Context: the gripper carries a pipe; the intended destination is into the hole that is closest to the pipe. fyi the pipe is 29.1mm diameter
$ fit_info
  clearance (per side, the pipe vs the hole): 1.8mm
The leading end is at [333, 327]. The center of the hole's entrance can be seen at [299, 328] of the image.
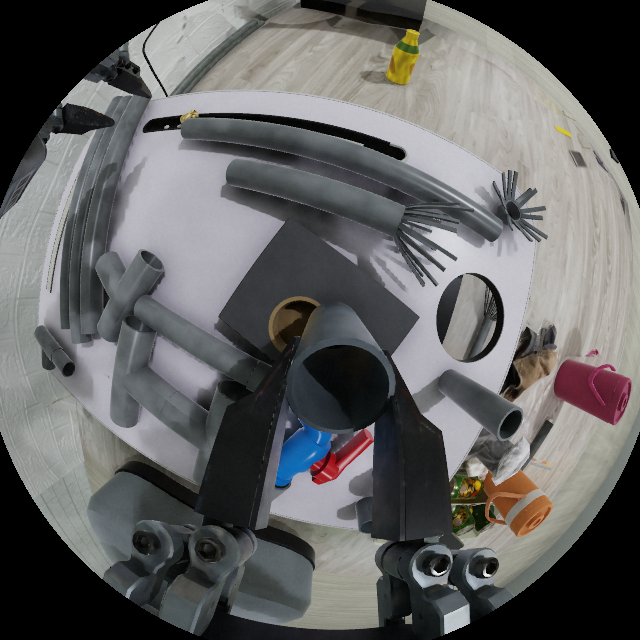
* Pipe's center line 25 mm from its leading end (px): [335, 339]
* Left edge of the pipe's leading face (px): [307, 327]
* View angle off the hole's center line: 9 deg
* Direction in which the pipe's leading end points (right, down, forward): [0.03, -0.20, 0.98]
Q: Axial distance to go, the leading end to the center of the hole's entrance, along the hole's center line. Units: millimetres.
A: Can't tell exactly from nearly end-on: about 0 to 10 mm. A side view would settle it.
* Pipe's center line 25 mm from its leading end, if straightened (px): [335, 333]
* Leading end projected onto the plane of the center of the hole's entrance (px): [333, 325]
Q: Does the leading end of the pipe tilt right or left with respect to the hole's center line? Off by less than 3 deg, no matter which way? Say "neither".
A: neither
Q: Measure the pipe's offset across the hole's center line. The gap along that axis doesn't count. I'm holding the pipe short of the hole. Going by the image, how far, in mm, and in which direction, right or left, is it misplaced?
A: 19.8 mm, right
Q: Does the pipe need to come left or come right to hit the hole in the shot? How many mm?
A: Left, 19.8 mm
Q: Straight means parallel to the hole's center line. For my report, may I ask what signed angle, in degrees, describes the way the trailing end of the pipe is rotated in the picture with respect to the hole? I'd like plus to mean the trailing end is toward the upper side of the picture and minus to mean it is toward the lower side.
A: -6°
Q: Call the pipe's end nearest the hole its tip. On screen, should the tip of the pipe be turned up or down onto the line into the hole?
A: down
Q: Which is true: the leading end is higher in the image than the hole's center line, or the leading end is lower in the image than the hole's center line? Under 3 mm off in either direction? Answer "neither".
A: neither
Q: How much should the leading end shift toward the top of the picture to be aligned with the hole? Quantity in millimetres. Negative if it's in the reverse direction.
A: -1.4
